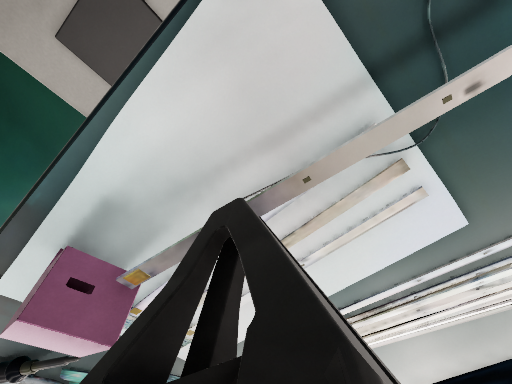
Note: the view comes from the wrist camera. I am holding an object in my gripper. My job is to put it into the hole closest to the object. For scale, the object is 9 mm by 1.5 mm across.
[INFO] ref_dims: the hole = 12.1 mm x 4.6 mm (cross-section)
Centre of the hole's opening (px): [80, 286]
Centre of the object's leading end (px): [124, 283]
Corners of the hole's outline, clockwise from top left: [70, 276], [95, 286], [90, 295], [64, 286]
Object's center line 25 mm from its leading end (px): [165, 259]
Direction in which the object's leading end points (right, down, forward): [-0.83, 0.49, 0.25]
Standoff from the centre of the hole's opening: 24.4 mm
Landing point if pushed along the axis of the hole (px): [104, 295]
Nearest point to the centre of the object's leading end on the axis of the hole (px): [98, 272]
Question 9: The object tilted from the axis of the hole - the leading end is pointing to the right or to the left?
Left
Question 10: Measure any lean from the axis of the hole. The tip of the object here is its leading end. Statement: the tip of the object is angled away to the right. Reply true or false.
false
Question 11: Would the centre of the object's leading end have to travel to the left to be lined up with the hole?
Yes
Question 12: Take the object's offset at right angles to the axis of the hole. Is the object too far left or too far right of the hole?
right
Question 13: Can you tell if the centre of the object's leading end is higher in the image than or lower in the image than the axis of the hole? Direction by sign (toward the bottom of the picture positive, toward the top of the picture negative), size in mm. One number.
2.0
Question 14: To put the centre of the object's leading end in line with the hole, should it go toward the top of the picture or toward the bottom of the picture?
Up
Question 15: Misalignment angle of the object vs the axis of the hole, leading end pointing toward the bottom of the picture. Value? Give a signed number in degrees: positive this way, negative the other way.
14
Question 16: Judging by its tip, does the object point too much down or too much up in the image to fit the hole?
down
